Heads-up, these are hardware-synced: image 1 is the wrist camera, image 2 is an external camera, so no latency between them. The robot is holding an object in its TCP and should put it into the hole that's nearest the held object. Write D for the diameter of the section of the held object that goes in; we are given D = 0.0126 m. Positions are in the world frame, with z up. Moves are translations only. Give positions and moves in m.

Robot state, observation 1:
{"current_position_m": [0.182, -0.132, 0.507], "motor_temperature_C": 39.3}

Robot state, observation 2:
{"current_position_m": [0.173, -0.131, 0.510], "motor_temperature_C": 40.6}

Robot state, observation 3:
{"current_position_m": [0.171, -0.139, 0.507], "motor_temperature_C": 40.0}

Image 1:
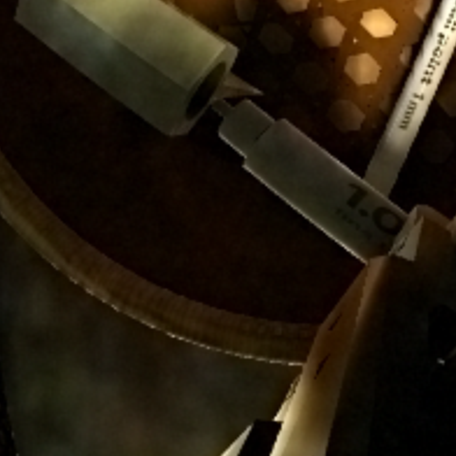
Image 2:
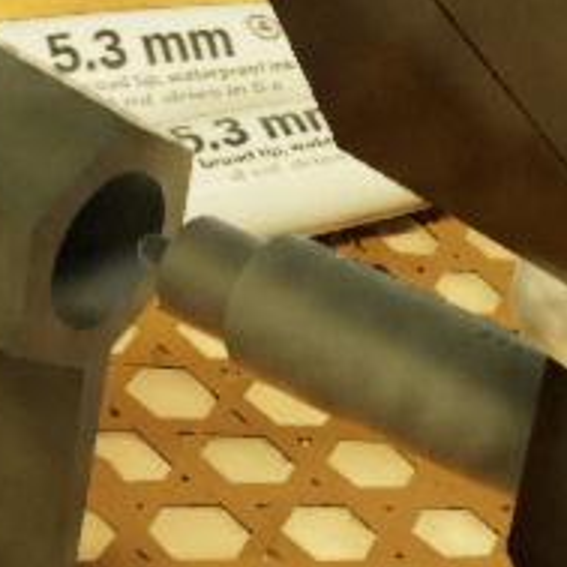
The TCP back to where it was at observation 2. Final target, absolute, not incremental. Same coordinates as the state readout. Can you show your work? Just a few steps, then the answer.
Now at [0.171, -0.139, 0.507]
Move by [0.002, 0.008, 0.003]
x: 0.171 + 0.002 = 0.173
y: -0.139 + 0.008 = -0.131
z: 0.507 + 0.003 = 0.510
So: [0.173, -0.131, 0.510]
